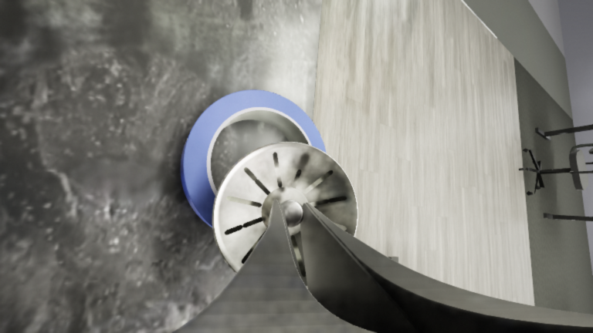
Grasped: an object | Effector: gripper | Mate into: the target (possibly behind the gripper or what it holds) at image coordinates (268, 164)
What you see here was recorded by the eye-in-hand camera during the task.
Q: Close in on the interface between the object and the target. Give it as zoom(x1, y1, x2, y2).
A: zoom(120, 13, 440, 333)
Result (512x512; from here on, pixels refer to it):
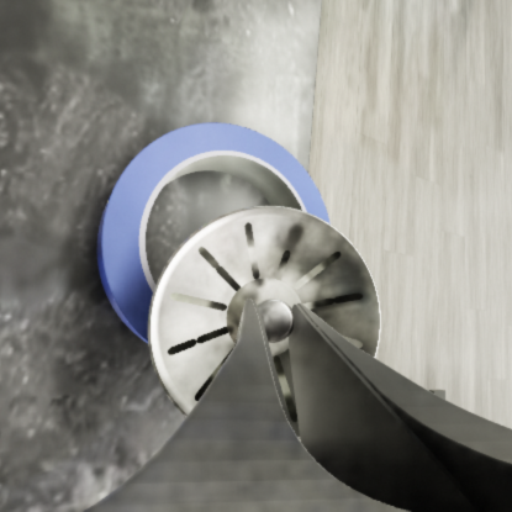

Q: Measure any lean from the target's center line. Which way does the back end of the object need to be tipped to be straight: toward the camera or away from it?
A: The back end needs to be tipped away from the camera.

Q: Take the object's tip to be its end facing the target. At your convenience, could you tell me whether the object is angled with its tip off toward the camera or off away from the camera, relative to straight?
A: Away

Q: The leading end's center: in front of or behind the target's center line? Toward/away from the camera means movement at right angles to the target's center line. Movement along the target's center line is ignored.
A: Behind

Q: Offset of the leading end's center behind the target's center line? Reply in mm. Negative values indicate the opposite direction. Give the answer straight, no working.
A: +2.7
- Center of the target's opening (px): (237, 242)
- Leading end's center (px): (264, 316)
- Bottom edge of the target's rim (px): (242, 332)
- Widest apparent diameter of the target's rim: 178 px
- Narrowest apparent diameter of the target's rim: 163 px
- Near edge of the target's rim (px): (143, 242)
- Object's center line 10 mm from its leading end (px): (269, 319)
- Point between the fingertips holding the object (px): (269, 308)
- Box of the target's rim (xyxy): [145, 155, 309, 332]
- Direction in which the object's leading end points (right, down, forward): [-0.21, 0.05, 0.98]
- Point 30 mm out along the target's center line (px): (270, 232)
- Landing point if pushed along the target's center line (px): (247, 313)
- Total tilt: 19°
